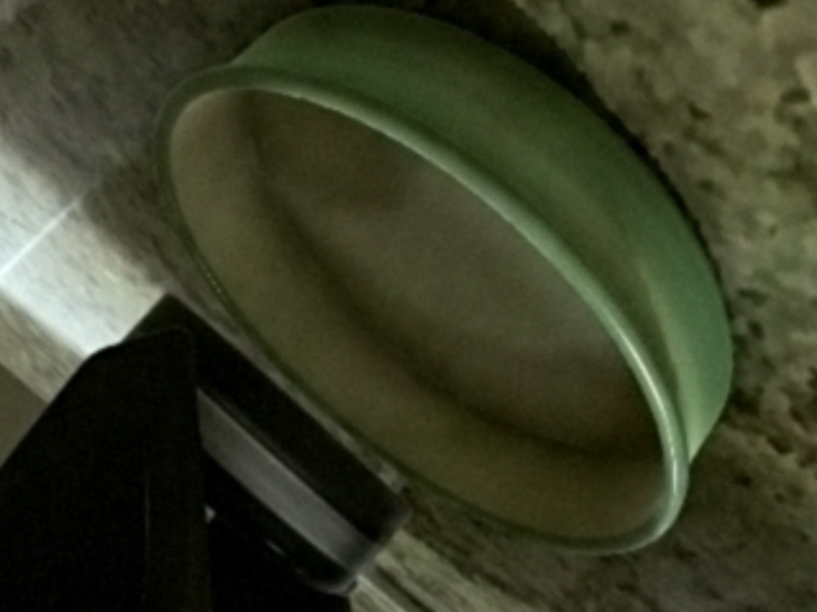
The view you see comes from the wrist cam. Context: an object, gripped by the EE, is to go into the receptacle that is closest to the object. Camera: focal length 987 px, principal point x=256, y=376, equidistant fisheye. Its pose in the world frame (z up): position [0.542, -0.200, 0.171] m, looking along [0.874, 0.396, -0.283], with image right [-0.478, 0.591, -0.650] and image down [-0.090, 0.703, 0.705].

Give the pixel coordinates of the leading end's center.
x=291, y=401

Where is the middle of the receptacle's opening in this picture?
x=390, y=344

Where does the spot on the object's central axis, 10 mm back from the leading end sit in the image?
x=236, y=462

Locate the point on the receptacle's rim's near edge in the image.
x=506, y=222

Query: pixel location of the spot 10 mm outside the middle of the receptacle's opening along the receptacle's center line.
x=334, y=407

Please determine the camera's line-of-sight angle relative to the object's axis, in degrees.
89

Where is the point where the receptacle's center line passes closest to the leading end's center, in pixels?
x=340, y=400

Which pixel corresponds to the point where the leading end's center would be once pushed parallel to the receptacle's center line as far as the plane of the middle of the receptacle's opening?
x=337, y=350

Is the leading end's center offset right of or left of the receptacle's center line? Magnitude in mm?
4.2 mm left

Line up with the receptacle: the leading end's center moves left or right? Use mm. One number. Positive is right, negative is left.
4.2

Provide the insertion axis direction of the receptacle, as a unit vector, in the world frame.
[0.00, 0.00, -1.00]

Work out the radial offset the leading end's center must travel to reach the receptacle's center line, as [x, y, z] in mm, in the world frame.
[-13.1, -2.2, 0.0]

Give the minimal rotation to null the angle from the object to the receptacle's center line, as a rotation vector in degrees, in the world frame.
[7, -14, 0]

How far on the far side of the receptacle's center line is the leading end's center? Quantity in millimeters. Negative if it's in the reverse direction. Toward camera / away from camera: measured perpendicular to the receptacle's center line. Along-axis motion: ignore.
12.6

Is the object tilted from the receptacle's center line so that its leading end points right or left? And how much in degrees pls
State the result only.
0°

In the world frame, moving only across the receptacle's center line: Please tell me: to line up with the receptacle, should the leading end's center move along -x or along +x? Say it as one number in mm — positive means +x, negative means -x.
-13.1

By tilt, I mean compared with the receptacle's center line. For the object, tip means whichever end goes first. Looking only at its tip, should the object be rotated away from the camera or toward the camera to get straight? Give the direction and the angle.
Away from the camera, 16°

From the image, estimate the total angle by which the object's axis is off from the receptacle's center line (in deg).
16
